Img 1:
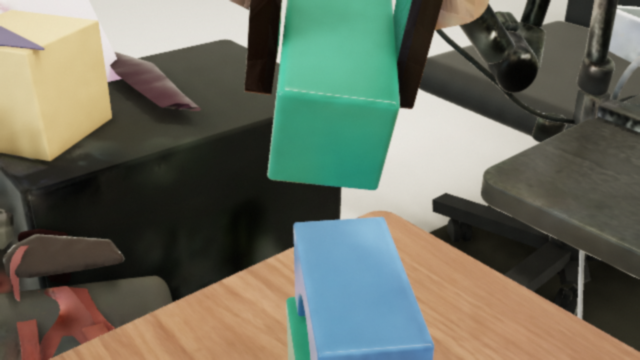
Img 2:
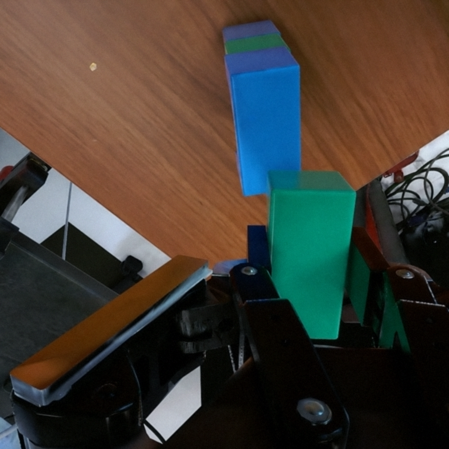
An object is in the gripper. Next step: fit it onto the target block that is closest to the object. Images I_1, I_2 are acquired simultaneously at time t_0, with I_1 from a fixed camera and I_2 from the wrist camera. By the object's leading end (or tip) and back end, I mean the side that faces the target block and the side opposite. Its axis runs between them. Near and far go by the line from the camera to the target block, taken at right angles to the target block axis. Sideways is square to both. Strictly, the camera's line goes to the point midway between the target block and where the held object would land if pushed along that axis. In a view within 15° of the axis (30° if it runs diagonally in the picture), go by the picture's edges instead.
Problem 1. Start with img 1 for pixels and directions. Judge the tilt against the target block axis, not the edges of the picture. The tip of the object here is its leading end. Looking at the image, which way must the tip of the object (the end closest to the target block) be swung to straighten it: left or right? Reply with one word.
right

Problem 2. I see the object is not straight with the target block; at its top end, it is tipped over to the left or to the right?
It is tipped to the right.

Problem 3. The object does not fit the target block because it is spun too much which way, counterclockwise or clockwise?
clockwise

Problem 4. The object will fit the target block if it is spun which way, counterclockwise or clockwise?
counterclockwise

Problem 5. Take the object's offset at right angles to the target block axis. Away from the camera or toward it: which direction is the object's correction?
Toward the camera.

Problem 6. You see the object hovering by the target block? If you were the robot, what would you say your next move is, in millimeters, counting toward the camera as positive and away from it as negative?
+29 mm

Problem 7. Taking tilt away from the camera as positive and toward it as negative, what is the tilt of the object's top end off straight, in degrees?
-17°

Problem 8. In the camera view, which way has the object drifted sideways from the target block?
To the left

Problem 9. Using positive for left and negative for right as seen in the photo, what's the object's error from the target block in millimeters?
+10 mm
